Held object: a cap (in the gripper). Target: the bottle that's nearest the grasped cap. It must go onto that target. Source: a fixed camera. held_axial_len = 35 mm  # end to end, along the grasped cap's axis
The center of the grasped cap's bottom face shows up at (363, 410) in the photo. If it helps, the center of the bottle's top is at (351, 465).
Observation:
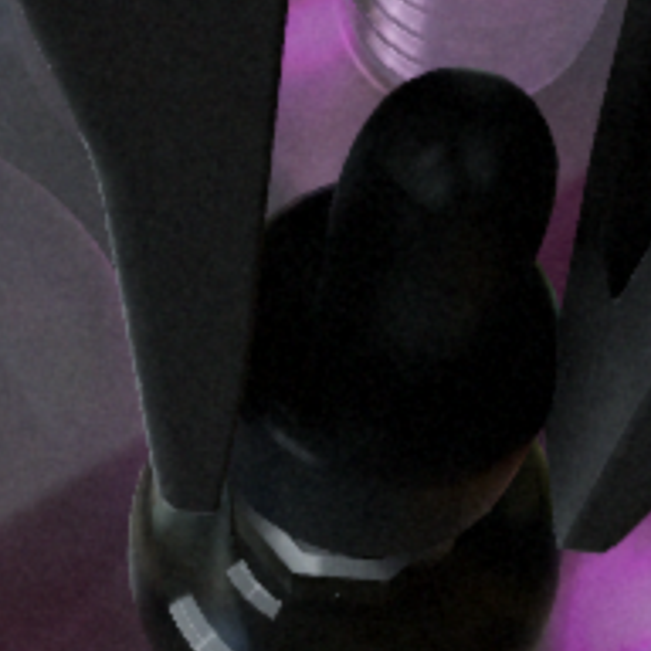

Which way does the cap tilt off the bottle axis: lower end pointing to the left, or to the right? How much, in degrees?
left, 8°

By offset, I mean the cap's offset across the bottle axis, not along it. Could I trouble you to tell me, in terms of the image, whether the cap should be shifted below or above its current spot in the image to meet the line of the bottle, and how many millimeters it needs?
Below, 2 mm

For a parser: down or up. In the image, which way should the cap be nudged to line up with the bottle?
down

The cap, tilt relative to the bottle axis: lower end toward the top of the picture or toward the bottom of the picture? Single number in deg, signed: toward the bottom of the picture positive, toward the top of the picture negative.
10
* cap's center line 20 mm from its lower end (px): (419, 264)
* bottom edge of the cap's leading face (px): (369, 563)
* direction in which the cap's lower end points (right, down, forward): [-0.08, 0.25, 0.97]
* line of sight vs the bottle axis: 14°
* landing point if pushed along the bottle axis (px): (361, 434)
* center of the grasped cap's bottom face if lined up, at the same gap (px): (353, 441)
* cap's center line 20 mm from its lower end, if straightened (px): (373, 317)
